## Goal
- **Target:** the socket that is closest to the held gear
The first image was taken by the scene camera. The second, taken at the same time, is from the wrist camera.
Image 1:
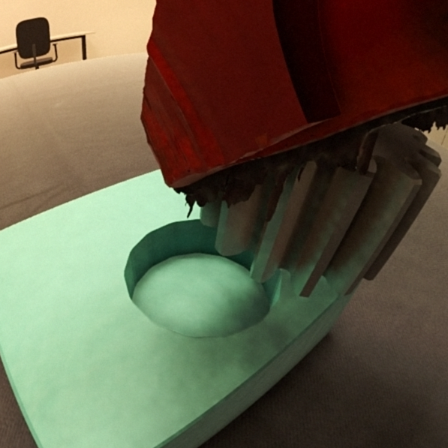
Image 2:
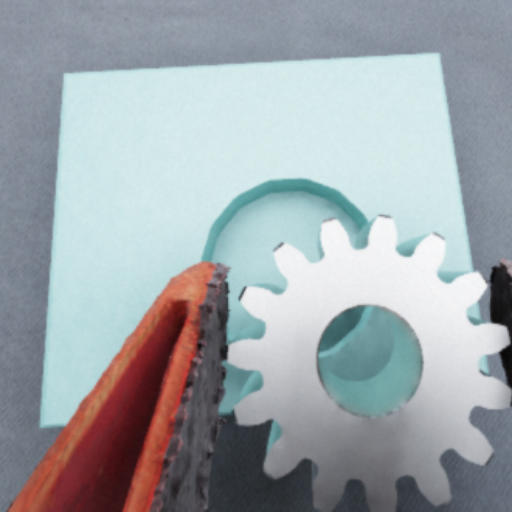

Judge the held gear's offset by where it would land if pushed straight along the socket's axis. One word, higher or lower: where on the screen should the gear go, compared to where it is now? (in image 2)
higher
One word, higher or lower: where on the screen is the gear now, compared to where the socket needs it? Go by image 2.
lower
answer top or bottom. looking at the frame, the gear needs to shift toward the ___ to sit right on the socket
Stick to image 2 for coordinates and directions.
top
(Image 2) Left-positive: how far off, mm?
-12 mm
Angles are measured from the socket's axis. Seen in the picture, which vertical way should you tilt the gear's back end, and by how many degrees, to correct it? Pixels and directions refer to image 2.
Up, 4°
